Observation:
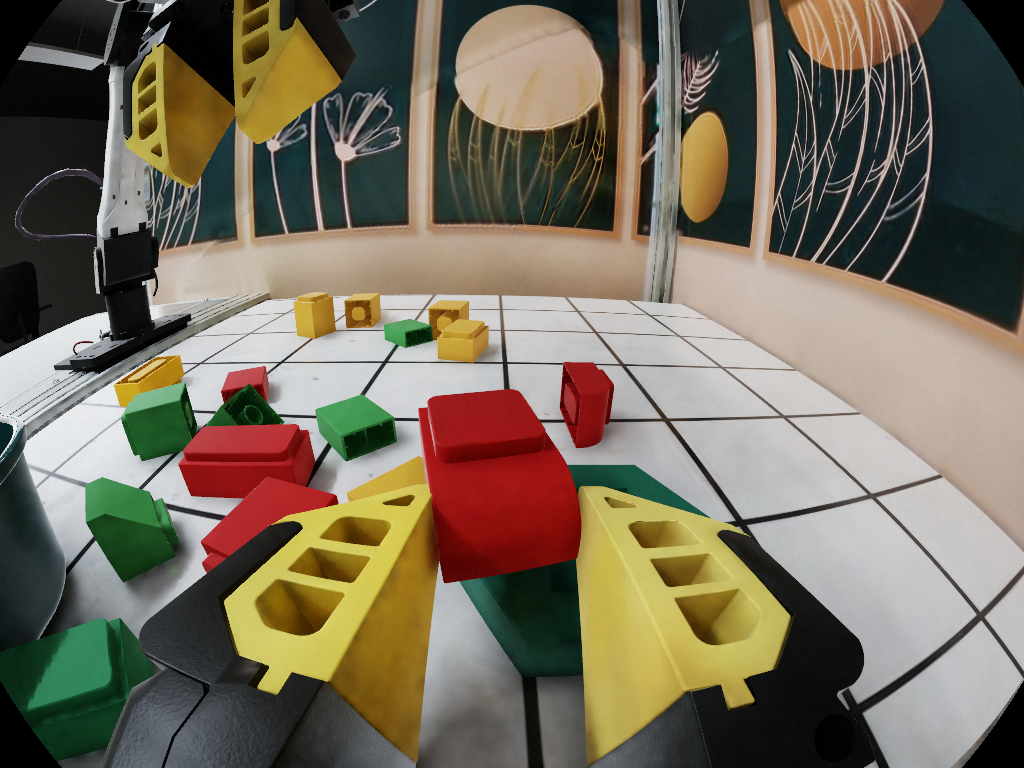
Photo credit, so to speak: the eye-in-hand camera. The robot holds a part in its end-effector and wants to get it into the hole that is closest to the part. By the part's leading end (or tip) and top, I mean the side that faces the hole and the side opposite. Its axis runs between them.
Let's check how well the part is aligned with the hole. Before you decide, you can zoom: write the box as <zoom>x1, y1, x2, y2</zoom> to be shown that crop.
<zoom>140, 138, 770, 768</zoom>
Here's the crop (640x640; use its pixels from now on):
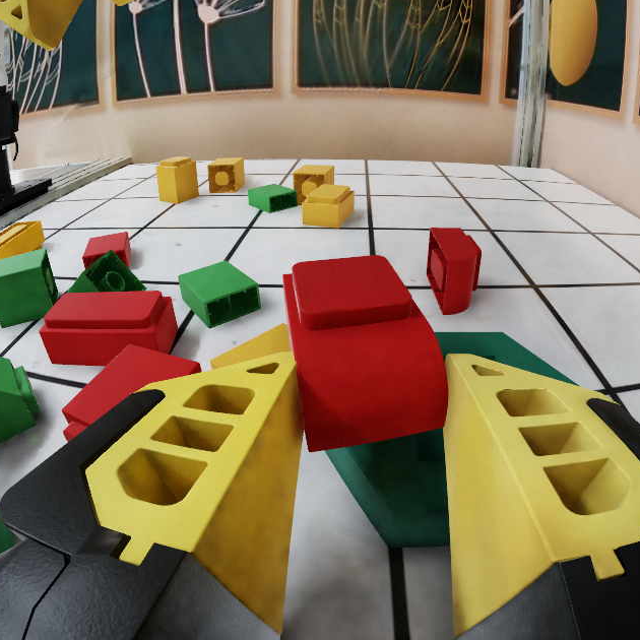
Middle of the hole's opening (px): (463, 401)
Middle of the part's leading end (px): (355, 373)
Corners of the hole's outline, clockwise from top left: (408, 356), (494, 355), (530, 455), (418, 461)
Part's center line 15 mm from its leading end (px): (355, 327)
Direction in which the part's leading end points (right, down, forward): [-0.02, 0.91, 0.41]
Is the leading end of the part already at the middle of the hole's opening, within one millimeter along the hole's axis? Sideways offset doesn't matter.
No
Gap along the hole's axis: 22 mm
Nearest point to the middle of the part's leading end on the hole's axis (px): (473, 347)
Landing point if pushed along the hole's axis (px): (355, 429)
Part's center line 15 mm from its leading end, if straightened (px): (355, 326)
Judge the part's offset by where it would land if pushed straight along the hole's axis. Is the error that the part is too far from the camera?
No
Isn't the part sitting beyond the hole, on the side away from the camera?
No
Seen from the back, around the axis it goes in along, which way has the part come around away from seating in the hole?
Counterclockwise
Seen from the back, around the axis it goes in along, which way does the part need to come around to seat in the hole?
Clockwise
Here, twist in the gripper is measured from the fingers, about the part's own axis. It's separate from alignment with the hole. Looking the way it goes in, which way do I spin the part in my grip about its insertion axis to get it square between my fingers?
Clockwise
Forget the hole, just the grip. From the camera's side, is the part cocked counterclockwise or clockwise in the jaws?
counterclockwise
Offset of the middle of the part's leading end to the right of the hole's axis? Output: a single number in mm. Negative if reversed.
-32
